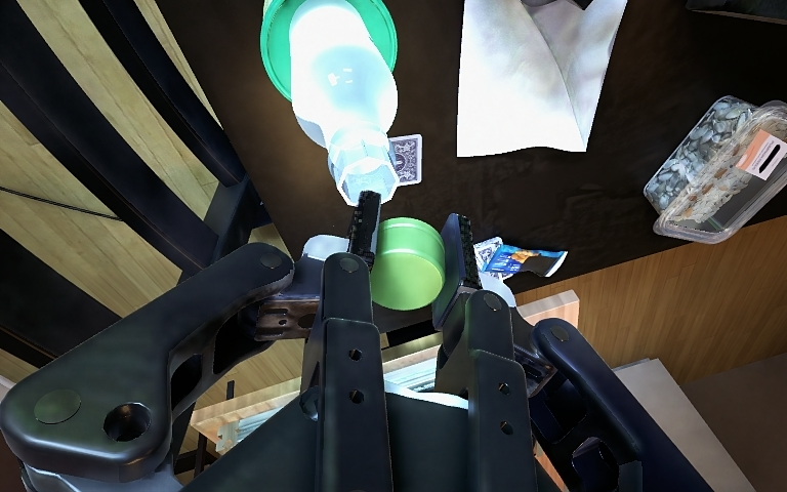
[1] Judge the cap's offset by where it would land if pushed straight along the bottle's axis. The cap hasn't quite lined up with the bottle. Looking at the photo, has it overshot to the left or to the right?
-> It has overshot to the right.
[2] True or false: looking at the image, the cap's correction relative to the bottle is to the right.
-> False
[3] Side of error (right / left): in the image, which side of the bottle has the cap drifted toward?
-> Right
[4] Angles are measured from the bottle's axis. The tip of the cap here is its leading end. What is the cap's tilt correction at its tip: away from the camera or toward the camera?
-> The tip needs 6° toward the camera.
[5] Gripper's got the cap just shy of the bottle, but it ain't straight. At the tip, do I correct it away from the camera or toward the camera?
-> Toward
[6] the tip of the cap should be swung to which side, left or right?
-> left
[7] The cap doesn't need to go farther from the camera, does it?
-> No, it doesn't.
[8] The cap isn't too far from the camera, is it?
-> Yes, it is.
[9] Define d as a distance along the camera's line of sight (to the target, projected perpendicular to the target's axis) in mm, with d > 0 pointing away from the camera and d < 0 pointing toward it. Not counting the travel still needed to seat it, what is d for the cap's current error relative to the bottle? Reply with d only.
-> 14.4
